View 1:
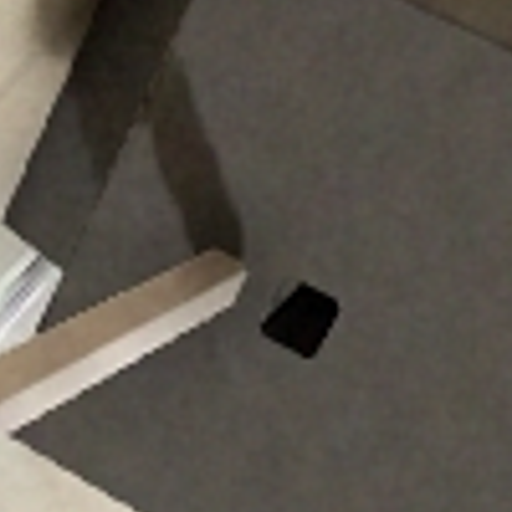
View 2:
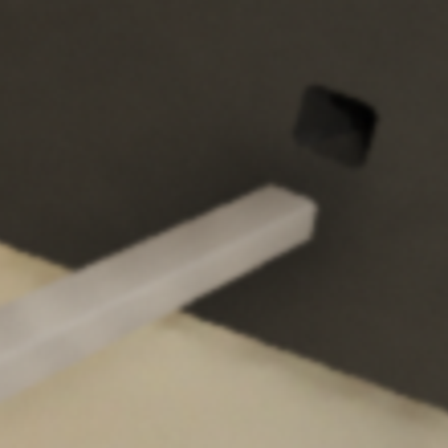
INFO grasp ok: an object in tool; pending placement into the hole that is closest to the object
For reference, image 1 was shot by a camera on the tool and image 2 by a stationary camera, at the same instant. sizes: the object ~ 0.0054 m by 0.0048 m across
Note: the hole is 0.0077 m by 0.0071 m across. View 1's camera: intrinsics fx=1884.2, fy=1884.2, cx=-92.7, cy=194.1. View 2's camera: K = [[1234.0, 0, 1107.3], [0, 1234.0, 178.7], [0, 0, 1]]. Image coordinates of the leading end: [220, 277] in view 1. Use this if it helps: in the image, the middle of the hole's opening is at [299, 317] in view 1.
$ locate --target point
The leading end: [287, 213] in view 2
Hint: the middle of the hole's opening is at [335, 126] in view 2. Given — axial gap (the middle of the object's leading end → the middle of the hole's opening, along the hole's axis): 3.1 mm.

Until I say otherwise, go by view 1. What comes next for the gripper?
Swing the object's tail end 5° right, pivoting on its leading end. Shift the object 8.2 mm right and 4.4 mm down in the image. Then push it straight in.
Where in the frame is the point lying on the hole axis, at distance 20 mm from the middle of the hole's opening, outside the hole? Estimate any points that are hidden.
[253, 365]
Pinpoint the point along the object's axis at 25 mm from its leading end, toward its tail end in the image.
[131, 324]
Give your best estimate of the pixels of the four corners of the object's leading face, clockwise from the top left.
[211, 245], [249, 267], [228, 309], [191, 287]
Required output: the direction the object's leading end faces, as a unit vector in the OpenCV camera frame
[0.49, -0.15, 0.86]
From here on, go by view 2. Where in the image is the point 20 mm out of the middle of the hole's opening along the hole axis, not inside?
[185, 169]
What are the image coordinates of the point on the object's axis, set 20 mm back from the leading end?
[127, 291]
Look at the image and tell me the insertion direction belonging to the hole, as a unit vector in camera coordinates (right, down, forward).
[0.03, -0.23, 0.97]
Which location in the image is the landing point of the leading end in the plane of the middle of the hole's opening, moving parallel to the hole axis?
[307, 205]
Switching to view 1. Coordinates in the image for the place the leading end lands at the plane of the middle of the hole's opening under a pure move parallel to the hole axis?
[227, 271]
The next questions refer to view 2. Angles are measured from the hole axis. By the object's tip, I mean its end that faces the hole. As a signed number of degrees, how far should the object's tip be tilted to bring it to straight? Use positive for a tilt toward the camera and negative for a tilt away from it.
-3°
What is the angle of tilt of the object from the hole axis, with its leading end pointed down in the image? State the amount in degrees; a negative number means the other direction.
-4
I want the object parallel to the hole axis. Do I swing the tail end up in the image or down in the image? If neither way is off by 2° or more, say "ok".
Up
